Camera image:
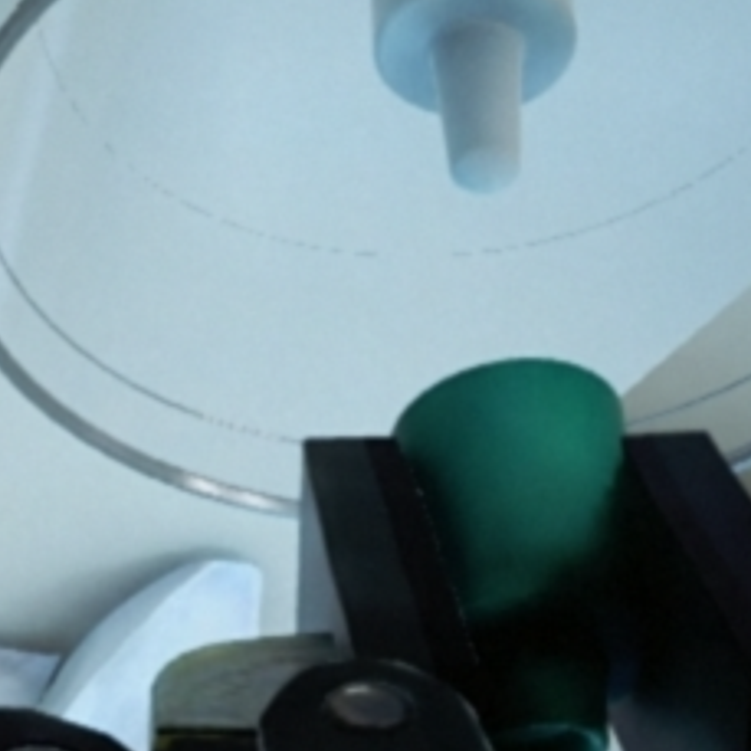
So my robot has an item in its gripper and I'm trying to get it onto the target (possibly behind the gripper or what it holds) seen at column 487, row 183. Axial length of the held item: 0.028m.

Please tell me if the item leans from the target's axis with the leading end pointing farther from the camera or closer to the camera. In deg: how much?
closer, 1 degree

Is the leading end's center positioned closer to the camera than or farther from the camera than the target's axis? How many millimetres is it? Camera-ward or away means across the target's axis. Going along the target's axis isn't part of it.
closer, 7.1 mm

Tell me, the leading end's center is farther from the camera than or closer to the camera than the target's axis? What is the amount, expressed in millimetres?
closer, 7.1 mm

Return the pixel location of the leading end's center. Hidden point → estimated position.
(503, 422)

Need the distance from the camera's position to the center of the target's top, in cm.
19.9 cm

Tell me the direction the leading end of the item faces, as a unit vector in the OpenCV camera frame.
[0.02, -0.81, 0.58]

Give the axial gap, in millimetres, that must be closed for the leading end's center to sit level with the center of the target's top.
29.8 mm

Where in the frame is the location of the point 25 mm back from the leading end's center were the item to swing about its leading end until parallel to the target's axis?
(532, 721)
